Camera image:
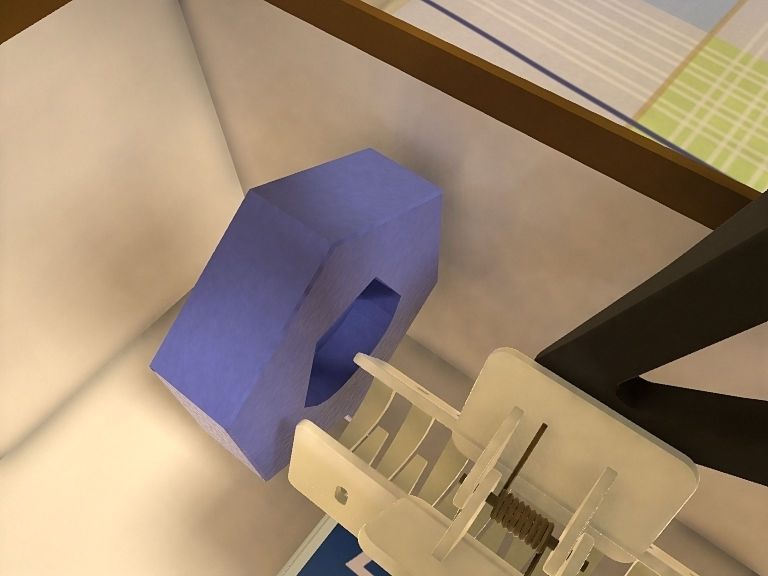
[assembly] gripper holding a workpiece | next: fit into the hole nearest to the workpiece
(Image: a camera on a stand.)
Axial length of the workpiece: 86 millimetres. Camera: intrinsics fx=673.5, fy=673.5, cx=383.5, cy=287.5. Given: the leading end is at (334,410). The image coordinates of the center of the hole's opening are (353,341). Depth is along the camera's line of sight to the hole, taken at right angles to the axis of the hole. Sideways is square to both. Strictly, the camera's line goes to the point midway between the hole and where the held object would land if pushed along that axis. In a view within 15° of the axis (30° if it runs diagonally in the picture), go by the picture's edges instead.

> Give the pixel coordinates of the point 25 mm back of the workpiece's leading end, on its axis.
(430,482)

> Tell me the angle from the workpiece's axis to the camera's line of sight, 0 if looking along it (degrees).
72.6

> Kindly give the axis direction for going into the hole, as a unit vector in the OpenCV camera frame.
[-0.79, -0.52, 0.33]

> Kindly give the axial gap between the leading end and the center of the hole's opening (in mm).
7.6

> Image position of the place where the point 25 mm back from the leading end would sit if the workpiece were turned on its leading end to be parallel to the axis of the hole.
(429,483)

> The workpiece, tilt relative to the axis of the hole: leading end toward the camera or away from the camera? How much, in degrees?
0.4 degrees away

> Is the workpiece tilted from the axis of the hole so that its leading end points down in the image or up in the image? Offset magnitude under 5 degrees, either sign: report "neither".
neither

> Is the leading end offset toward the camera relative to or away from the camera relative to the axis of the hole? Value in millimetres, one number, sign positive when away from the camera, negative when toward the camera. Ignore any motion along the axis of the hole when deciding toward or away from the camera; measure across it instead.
-5.2
